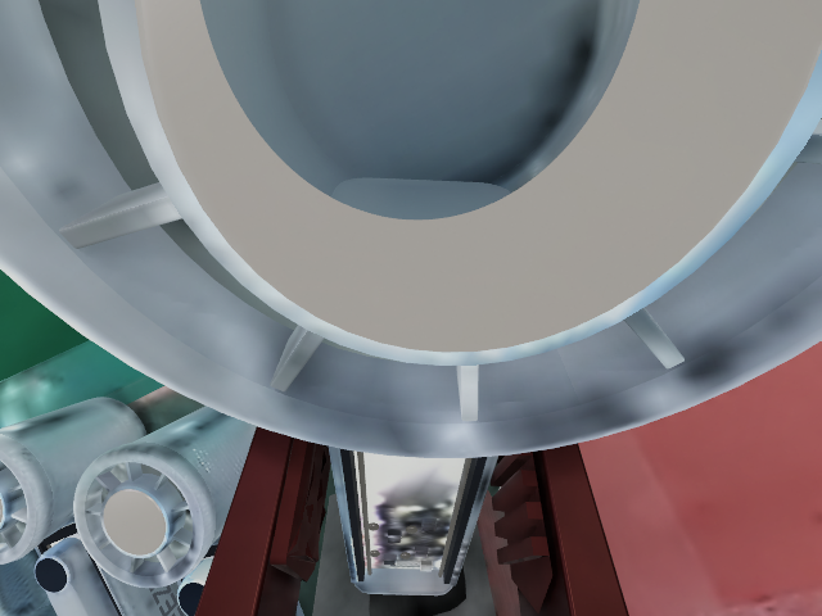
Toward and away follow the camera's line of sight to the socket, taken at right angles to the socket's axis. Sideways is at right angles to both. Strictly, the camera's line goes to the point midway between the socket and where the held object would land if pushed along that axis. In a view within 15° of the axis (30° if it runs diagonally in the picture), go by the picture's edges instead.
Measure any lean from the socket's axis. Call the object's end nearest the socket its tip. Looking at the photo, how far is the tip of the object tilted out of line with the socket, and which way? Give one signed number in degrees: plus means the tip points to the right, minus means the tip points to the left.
-16°
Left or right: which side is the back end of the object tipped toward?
Right
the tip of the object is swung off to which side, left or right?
left
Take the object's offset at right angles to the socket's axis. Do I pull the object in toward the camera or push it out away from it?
Pull it in toward the camera, 2 mm.
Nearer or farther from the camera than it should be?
farther
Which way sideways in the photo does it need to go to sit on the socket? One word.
left
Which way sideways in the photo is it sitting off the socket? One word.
right
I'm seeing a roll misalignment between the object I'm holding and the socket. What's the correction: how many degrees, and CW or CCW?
5° CCW
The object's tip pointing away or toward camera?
away
